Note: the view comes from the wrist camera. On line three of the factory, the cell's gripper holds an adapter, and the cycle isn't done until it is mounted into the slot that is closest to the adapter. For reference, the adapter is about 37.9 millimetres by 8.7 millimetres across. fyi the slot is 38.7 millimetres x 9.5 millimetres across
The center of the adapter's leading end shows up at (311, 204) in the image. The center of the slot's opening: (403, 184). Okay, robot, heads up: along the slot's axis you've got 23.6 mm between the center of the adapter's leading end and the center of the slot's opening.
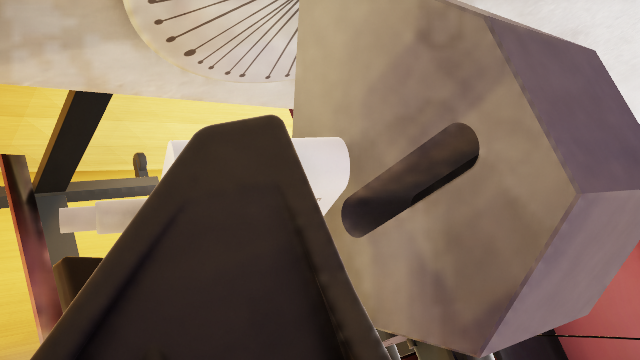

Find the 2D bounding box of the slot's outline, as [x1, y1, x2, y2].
[341, 123, 478, 236]
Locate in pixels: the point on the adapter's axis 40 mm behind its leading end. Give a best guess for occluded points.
(67, 219)
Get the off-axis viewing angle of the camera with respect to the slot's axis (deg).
38.7°
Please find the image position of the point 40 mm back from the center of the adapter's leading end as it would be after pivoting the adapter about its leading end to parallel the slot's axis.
(88, 217)
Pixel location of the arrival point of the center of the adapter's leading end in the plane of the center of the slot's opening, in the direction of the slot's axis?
(396, 199)
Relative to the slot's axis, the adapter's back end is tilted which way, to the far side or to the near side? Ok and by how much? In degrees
Far side, 21.7°
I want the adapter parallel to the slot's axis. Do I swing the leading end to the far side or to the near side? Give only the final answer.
Far side
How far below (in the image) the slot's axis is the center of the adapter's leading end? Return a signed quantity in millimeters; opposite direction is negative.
2.8
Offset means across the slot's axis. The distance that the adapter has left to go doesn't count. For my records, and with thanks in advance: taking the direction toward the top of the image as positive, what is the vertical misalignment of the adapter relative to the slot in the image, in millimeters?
-2.8 mm
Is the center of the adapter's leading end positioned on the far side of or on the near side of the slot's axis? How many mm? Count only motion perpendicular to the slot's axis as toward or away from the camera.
Far side, 1.9 mm
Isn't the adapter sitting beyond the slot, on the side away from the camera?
Yes
